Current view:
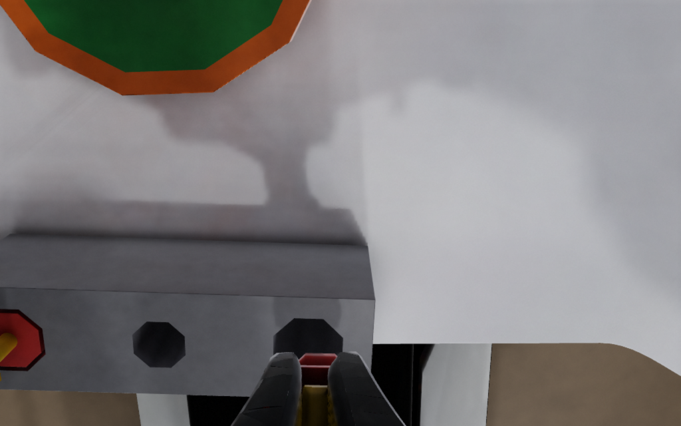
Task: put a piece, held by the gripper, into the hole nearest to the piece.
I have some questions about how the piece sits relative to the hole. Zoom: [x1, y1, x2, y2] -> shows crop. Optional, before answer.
[240, 236, 430, 426]
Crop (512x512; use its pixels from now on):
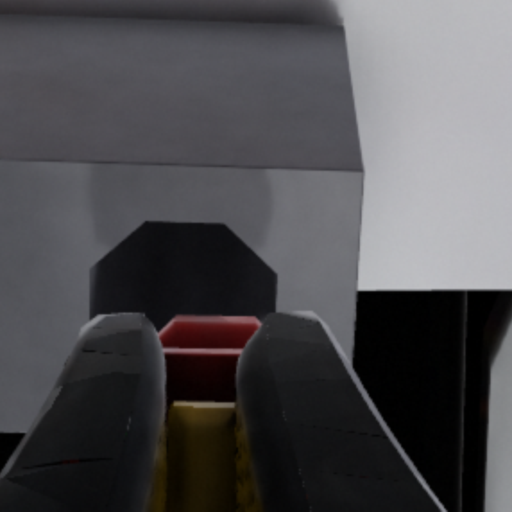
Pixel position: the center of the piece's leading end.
(213, 412)
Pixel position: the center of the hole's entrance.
(182, 305)
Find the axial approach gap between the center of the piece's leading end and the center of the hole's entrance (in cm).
2.4
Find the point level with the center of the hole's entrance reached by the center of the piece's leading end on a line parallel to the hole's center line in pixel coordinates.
(219, 286)
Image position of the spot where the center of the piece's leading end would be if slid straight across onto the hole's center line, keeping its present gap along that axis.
(172, 433)
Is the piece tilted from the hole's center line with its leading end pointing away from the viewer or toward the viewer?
away
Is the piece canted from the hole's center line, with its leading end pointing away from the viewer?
yes
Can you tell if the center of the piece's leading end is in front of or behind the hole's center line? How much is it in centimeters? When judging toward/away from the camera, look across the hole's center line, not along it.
0.3 cm in front
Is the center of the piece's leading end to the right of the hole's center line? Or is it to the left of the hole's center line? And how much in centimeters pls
0.4 cm right
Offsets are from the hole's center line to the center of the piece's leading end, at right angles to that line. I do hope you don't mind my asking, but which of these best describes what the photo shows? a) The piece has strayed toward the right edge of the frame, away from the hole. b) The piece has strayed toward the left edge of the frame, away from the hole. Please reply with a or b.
a
